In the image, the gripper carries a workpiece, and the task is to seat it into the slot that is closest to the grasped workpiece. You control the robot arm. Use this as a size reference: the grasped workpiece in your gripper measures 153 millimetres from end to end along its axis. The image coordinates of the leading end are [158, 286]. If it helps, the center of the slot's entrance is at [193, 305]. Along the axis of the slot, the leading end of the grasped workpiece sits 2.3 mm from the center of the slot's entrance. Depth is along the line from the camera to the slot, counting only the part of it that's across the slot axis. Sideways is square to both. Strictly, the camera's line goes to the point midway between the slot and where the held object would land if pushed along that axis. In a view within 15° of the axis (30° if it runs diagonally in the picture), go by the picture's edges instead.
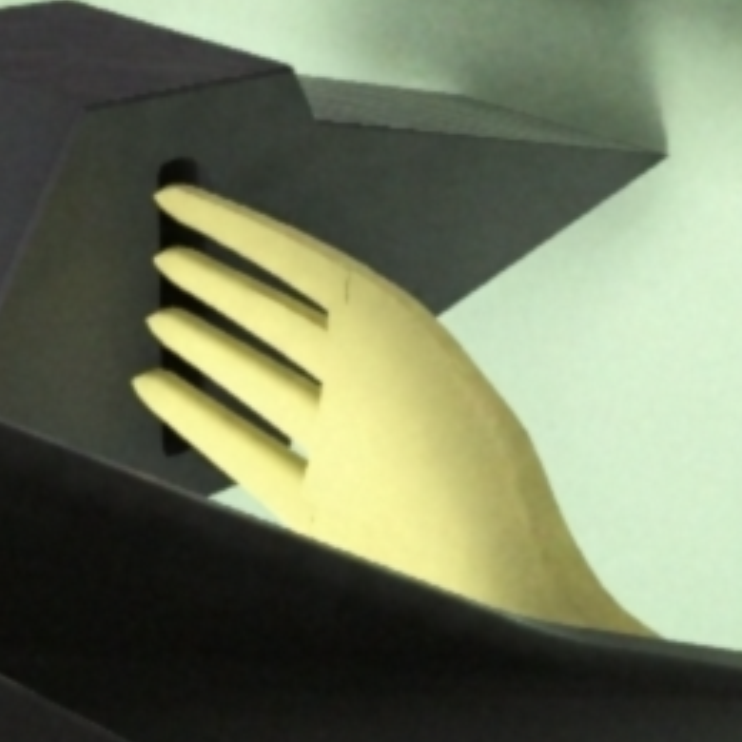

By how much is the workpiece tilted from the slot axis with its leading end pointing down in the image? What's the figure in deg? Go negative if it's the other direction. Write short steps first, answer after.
Leading end at [158, 286]
50 mm back along its center line: [619, 579]
If it were straight, that would be at [625, 491]
The difference has a component of 85.0 px down in the image
At about 14.44 px/mm, that's 85.0 / 14.44 = 5.9 mm
Its tail end leans asin(5.9 / 50) = 7° that way, so its leading end points up in the image
=> -7

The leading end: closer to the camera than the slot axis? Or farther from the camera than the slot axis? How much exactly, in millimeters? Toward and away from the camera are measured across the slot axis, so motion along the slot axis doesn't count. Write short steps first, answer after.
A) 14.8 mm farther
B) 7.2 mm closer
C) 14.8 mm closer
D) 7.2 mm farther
Leading end at [158, 286], slot at [193, 305]
Gap along the axis ≈ 2.3 mm
Pushed straight in, it lands at [141, 279]
Its miss has a component of 58.9 px closer to the camera
Scale that way ≈ 8.13 px/mm
Offset = 58.9 / 8.13 = 7.2 mm
=> B

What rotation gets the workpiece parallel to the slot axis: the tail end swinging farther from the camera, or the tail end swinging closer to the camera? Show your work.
If it were straight, the workpiece would be seen about 44° from end-on
It's seen about 50° from end-on
Its tail end leans 50 - 44 = 6° farther from the camera, so its leading end points closer to the camera
=> closer
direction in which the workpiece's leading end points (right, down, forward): [-0.76, -0.39, 0.53]
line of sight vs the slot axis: 45°
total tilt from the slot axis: 9°
